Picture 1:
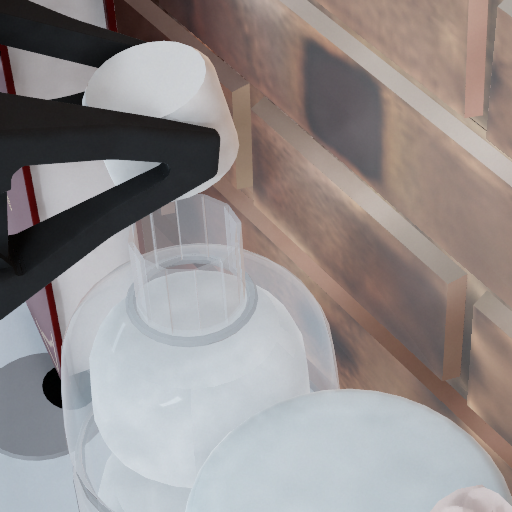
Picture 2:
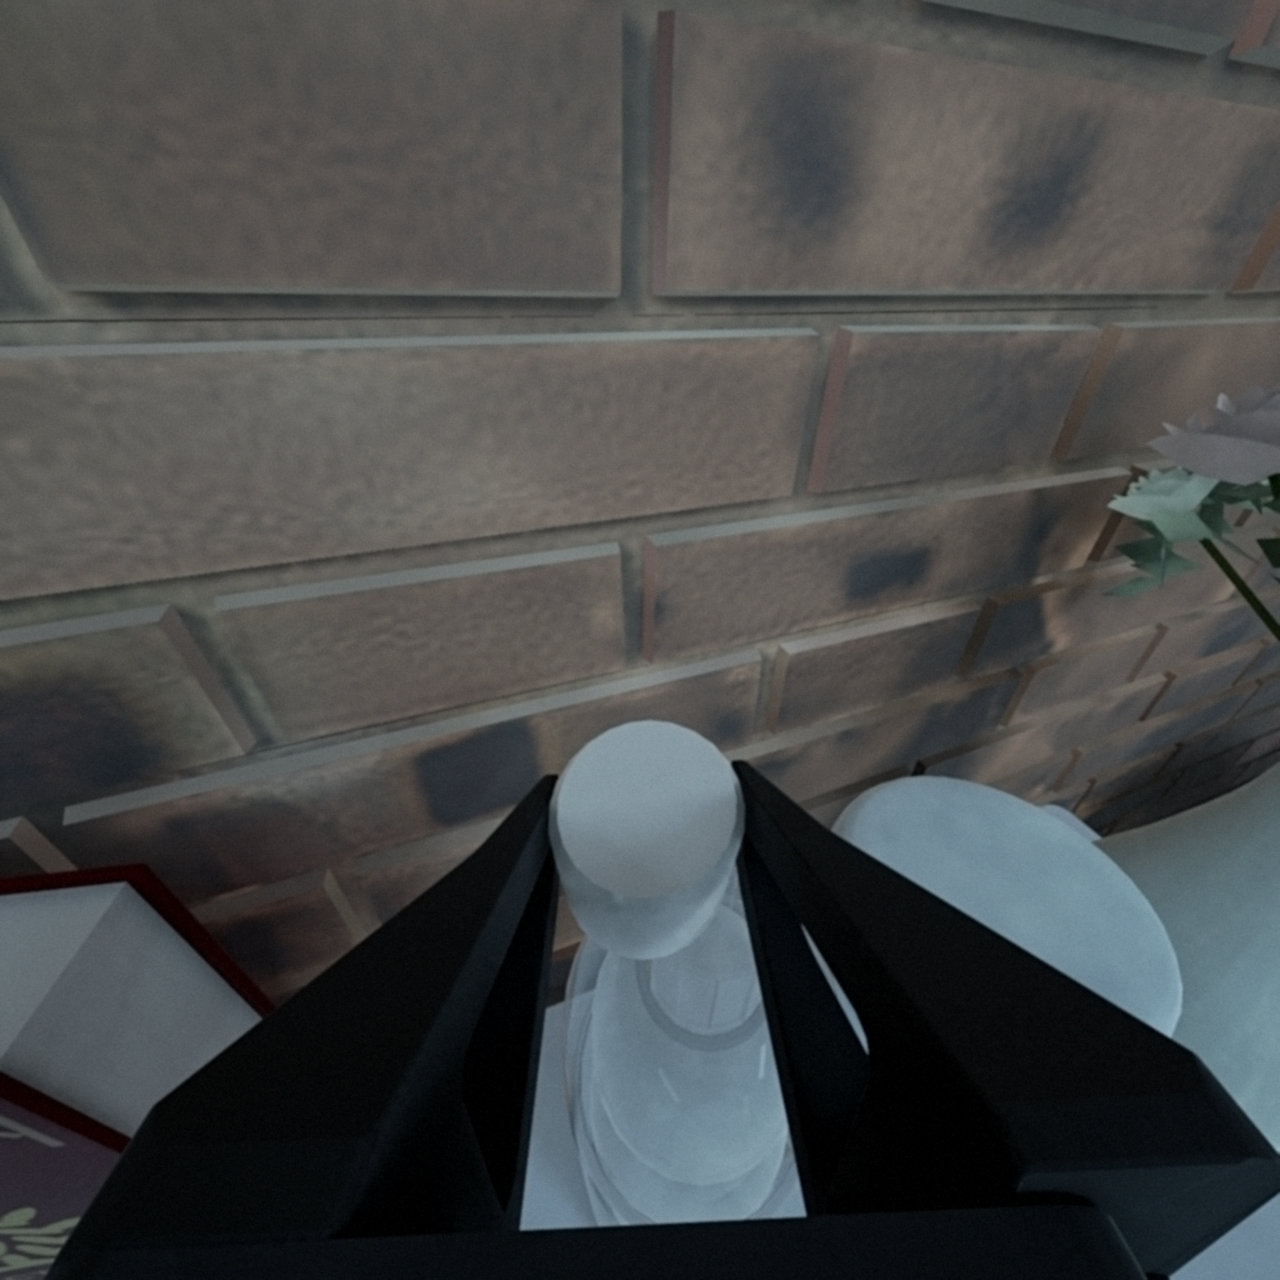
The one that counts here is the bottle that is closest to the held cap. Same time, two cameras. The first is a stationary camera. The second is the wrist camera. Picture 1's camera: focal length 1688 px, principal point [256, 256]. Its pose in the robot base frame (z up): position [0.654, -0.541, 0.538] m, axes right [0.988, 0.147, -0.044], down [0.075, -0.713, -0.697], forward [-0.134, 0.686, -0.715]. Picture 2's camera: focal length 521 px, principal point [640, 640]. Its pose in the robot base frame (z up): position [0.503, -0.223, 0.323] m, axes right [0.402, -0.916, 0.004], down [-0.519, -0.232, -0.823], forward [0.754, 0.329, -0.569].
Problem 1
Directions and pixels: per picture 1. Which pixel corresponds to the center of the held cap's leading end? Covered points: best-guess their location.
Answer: [174, 155]
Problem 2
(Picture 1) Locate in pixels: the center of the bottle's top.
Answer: [184, 232]
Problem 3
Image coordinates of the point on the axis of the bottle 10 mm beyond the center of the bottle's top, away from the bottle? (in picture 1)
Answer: [181, 206]
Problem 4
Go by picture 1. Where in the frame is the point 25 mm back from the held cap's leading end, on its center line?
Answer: [148, 92]
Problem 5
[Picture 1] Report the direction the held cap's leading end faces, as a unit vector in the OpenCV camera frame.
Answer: [0.25, 0.64, 0.73]
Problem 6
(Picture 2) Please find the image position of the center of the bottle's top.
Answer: [713, 905]
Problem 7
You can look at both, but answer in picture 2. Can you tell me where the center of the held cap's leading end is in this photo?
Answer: [646, 861]
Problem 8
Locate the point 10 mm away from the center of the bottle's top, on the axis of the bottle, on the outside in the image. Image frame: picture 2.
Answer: [717, 881]
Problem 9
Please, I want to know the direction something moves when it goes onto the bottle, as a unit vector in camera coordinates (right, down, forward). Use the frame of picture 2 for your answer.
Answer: [0.00, 0.82, 0.57]
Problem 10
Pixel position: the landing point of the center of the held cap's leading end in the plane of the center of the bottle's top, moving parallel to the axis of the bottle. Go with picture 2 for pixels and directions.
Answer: [645, 897]
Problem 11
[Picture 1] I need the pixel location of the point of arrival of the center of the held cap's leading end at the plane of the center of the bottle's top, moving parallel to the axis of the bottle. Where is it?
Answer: [178, 193]
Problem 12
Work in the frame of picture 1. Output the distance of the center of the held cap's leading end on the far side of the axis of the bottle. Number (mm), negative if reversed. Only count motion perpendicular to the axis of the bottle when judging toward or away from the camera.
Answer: 16
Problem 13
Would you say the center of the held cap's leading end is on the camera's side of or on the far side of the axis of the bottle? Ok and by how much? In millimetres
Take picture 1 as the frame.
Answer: Far side, 16 mm
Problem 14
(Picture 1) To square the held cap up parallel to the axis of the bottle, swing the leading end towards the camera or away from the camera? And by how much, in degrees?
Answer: Towards, 1°
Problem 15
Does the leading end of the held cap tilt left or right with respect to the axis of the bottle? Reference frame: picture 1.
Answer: Right
